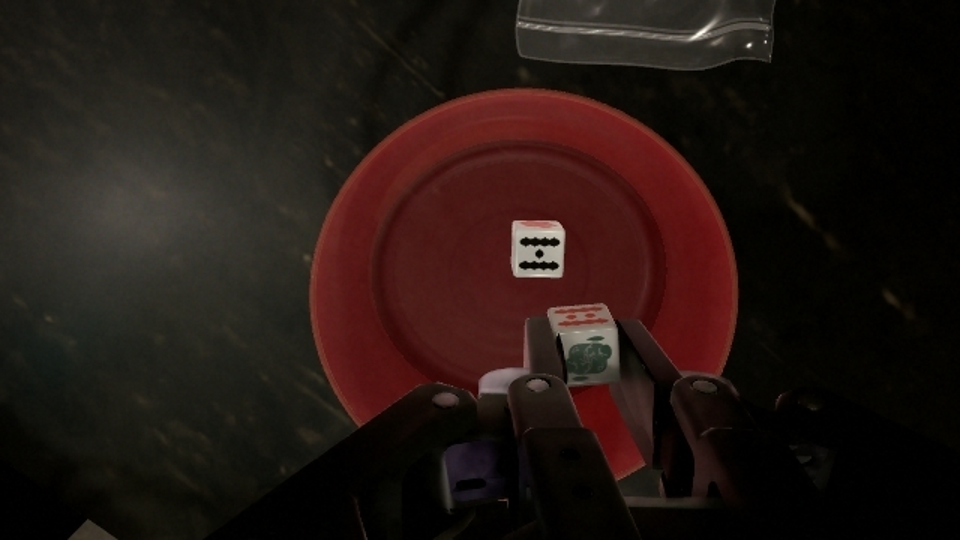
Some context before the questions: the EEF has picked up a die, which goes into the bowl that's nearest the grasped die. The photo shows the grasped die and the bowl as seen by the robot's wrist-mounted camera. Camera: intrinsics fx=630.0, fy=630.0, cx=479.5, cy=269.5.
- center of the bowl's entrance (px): [521, 311]
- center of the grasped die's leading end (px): [578, 331]
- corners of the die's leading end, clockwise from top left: [546, 307], [605, 300], [608, 355], [551, 361]
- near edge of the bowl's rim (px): [457, 104]
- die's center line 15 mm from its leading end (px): [587, 356]
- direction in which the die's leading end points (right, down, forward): [-0.01, -0.32, 0.95]
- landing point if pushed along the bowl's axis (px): [575, 326]
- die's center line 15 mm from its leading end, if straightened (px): [586, 351]
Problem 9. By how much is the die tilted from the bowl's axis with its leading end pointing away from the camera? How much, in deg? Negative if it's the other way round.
-5
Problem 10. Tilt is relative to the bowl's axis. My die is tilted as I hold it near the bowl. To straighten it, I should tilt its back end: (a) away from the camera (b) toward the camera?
b
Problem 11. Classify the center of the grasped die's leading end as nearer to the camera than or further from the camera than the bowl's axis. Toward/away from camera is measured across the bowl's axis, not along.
further
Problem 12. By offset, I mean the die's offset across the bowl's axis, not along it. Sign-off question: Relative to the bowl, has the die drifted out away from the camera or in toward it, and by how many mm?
Out away from the camera, 8 mm
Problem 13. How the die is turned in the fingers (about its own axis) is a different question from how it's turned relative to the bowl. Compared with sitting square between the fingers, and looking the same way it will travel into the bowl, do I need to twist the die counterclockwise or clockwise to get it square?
clockwise
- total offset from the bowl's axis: 16 mm
